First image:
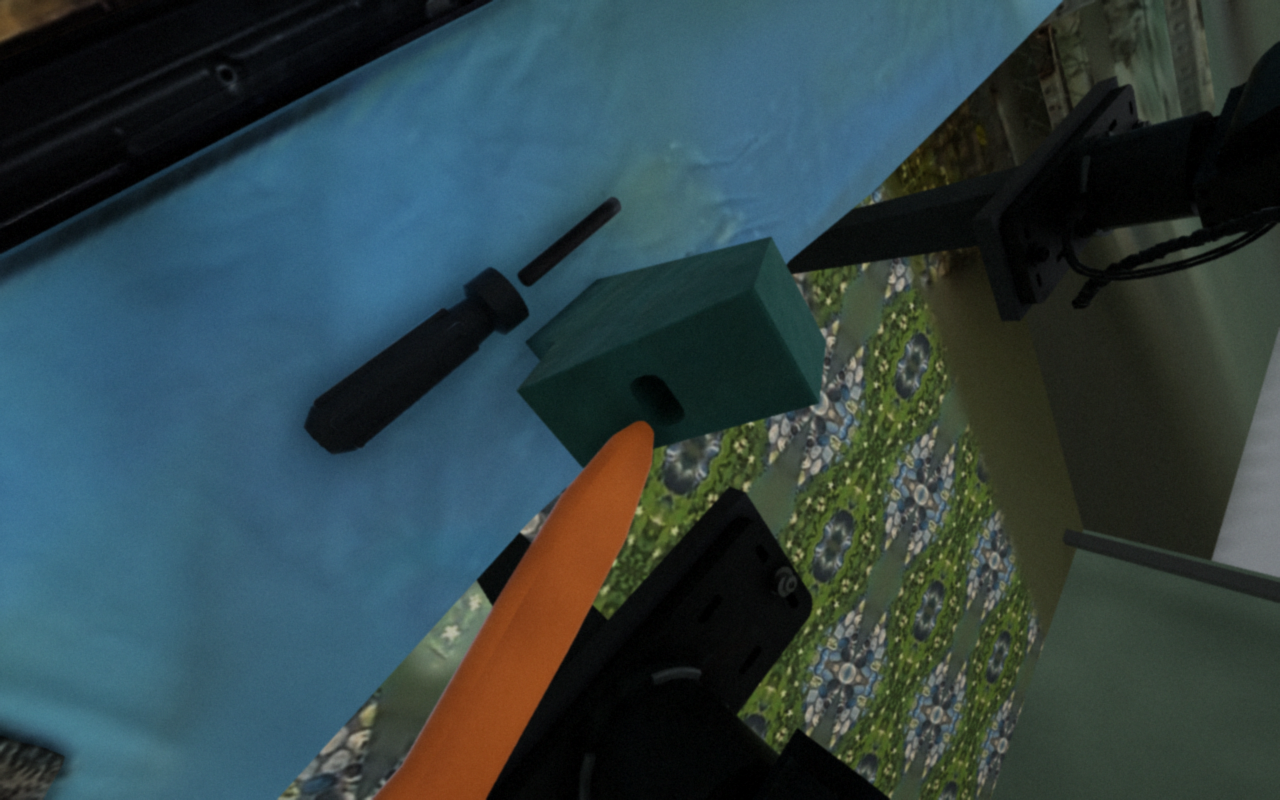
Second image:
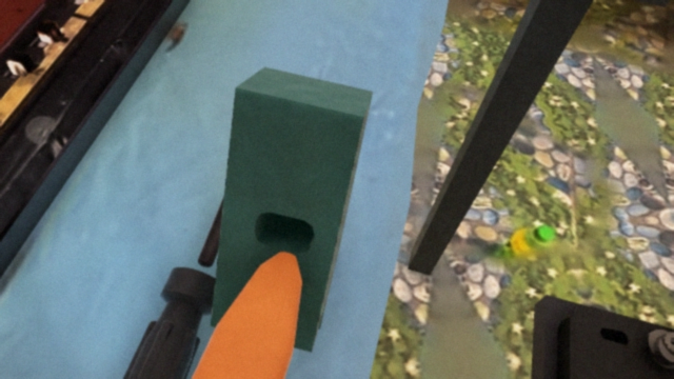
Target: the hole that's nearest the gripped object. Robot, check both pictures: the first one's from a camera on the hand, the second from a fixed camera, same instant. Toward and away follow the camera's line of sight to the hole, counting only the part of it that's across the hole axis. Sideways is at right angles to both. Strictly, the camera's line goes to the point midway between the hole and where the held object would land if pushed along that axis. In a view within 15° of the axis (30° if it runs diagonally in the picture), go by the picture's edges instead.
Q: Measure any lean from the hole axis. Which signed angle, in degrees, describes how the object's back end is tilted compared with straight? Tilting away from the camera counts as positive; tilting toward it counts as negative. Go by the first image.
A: +5°
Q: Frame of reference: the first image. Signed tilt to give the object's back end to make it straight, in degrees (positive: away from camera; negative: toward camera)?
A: -5°
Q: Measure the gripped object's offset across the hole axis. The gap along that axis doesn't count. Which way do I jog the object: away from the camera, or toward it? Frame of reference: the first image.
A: toward
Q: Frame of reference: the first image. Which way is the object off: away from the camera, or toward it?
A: away
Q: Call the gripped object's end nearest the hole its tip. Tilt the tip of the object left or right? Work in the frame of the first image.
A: Left
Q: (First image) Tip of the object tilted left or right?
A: Right
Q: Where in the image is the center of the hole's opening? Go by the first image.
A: [657, 401]
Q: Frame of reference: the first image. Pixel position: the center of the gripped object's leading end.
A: [643, 429]
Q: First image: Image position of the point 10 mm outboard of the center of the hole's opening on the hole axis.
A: [645, 427]
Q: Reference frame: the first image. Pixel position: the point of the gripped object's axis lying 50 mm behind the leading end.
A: [541, 609]
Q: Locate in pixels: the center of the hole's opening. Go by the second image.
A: [284, 233]
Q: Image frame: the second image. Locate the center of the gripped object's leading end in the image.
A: [286, 260]
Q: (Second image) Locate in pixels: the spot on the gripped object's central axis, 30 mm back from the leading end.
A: [251, 347]
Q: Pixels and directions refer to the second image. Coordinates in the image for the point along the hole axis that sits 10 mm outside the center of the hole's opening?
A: [274, 252]
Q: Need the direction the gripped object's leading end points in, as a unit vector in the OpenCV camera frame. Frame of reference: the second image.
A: [0.16, -0.49, 0.86]
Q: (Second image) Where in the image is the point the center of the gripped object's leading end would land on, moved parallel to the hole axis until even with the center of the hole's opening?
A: [291, 247]
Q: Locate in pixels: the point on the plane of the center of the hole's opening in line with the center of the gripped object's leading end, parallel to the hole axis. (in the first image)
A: [650, 413]
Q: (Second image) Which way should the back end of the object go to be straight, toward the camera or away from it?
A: Toward the camera, by 5°.
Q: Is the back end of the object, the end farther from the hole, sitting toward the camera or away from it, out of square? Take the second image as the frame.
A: Away from it
